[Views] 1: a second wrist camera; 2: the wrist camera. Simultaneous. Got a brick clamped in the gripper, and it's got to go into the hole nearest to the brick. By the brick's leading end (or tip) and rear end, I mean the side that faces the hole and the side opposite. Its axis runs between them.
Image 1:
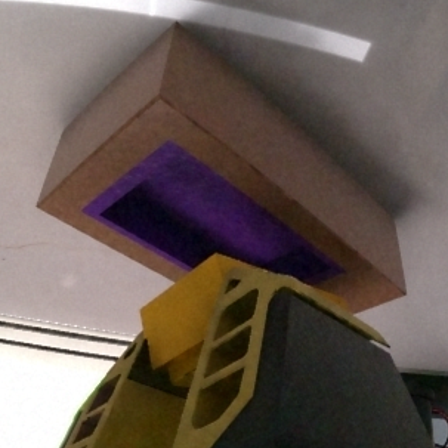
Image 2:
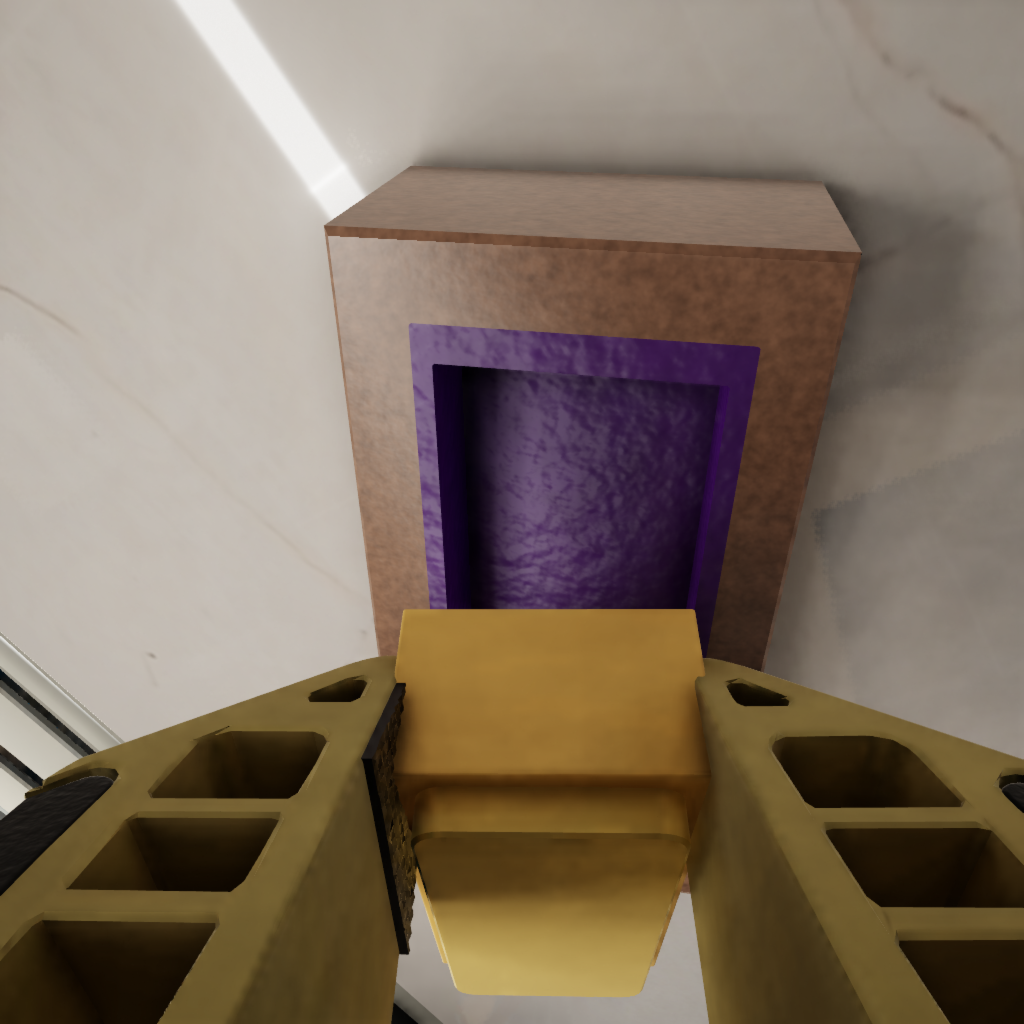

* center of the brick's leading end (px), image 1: (251, 303)
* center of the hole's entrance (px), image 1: (221, 242)
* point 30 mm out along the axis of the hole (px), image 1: (216, 330)
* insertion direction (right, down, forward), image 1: [0.05, -0.85, 0.53]
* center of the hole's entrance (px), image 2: (566, 594)
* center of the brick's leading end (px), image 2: (547, 746)
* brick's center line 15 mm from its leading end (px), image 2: (548, 858)
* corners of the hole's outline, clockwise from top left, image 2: (432, 363), (730, 386), (669, 769), (454, 737)
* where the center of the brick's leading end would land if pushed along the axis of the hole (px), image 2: (562, 668)
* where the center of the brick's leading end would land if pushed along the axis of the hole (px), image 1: (252, 262)
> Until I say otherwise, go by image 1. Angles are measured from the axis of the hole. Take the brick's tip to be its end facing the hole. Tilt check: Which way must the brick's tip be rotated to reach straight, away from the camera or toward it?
The tip must be rotated 3° away from the camera.
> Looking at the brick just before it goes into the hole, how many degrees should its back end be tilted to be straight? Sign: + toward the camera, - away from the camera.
+3°
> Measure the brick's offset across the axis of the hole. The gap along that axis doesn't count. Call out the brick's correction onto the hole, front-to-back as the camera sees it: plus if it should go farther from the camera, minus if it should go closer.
-10 mm
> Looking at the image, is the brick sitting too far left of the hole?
No
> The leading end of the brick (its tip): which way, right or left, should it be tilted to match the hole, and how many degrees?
Right, 16°
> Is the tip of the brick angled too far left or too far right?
Too far left
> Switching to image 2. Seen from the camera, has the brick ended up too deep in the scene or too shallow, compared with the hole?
Too deep
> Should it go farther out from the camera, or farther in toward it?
Farther in toward the camera, 14 mm.
